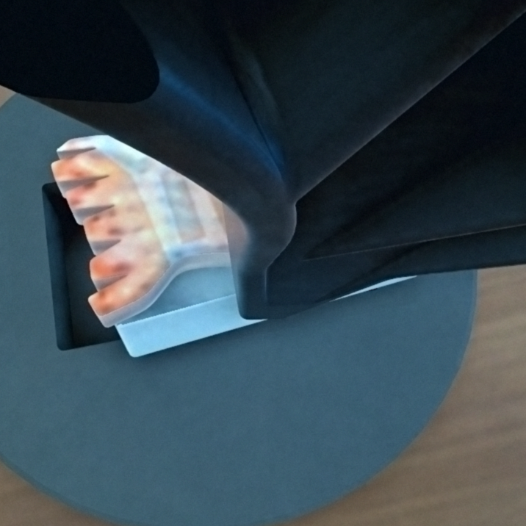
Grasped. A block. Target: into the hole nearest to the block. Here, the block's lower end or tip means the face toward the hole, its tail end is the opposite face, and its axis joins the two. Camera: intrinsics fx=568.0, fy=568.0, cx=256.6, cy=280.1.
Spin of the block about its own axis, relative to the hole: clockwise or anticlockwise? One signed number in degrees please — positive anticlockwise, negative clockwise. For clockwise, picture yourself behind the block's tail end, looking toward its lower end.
+5.5
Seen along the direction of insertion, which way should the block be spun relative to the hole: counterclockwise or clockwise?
It should be spun clockwise.
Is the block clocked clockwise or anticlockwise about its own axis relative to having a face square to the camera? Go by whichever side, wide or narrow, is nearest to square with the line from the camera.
Anticlockwise
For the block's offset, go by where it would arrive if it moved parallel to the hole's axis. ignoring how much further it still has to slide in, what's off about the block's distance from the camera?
it's too close
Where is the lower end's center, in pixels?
[256, 244]
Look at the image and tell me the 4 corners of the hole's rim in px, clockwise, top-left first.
[41, 184], [332, 137], [380, 288], [57, 351]
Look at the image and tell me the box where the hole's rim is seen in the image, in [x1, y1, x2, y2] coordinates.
[41, 137, 380, 351]
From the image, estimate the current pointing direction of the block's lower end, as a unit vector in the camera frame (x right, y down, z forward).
[-0.07, 0.39, 0.92]
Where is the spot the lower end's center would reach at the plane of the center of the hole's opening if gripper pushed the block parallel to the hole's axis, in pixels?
[256, 248]
